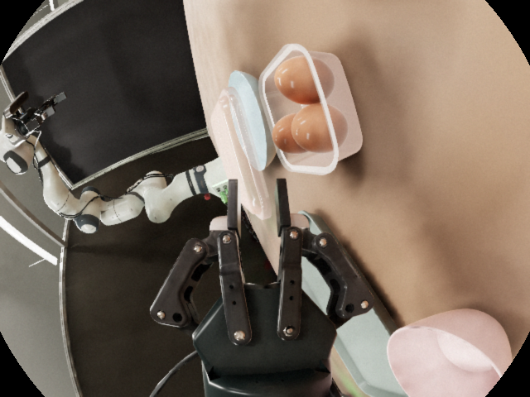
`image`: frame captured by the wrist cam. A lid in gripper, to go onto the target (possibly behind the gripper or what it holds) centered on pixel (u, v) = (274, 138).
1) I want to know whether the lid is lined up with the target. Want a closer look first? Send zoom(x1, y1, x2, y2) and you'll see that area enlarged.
zoom(180, 50, 360, 230)
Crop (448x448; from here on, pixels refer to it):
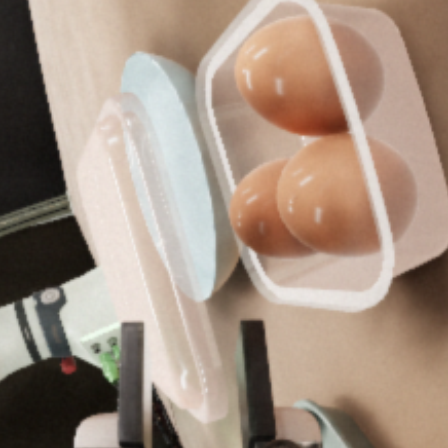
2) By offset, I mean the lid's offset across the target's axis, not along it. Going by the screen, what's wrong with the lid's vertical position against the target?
It's low
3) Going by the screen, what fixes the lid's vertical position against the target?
Bring it higher
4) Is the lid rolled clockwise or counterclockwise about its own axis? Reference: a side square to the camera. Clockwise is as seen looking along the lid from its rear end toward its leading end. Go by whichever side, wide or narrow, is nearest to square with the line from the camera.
Clockwise
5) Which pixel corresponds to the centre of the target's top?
(234, 221)
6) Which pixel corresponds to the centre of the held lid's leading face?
(150, 259)
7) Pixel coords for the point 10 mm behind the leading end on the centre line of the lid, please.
(122, 267)
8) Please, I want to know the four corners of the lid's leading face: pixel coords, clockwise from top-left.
(138, 68), (242, 438), (158, 366), (93, 149)
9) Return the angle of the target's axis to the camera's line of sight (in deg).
68.6°
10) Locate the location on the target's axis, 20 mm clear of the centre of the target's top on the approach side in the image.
(183, 236)
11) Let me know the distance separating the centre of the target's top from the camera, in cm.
18.8 cm
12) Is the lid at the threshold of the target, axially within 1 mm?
No
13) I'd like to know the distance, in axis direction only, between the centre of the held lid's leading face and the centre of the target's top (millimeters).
33.9 mm
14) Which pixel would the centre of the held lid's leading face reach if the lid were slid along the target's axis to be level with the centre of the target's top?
(237, 232)
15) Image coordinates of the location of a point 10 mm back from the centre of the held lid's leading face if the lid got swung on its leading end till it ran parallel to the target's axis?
(123, 267)
